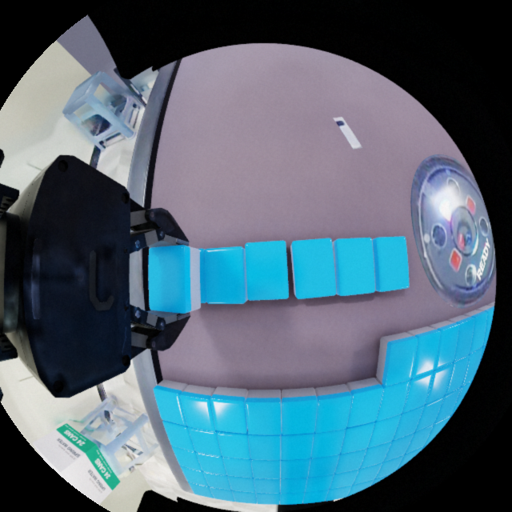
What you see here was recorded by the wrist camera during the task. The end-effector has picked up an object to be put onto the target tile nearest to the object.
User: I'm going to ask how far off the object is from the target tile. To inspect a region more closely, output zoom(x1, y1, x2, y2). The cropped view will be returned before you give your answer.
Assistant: zoom(130, 220, 250, 340)
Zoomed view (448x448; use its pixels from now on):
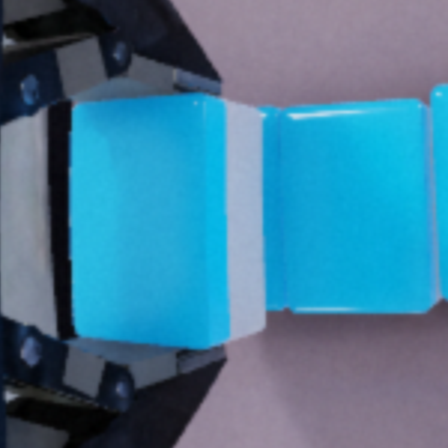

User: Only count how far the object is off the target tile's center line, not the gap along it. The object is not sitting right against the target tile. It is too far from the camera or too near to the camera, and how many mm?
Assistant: Too near to the camera, by 1.9 mm.

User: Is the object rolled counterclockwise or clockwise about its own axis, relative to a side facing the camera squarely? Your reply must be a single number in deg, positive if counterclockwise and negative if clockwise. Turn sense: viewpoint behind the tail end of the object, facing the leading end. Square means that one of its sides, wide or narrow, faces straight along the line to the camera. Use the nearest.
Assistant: -1.3

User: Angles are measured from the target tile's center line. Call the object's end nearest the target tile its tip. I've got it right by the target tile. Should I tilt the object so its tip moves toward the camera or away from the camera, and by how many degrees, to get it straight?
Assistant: Tip away from the camera, 4.4°

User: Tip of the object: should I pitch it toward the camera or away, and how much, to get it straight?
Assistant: Away, 4.4°
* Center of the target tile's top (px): [213, 210]
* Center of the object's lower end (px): [197, 219]
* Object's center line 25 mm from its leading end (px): [136, 220]
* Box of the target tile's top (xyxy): [151, 105, 283, 312]
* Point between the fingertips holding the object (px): [171, 220]
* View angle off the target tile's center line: 26.2 degrees
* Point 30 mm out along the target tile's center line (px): [154, 212]
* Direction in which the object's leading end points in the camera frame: [0.19, 0.09, 0.98]
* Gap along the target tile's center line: 12.7 mm
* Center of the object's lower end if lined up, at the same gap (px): [190, 210]
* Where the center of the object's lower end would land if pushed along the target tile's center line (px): [220, 218]
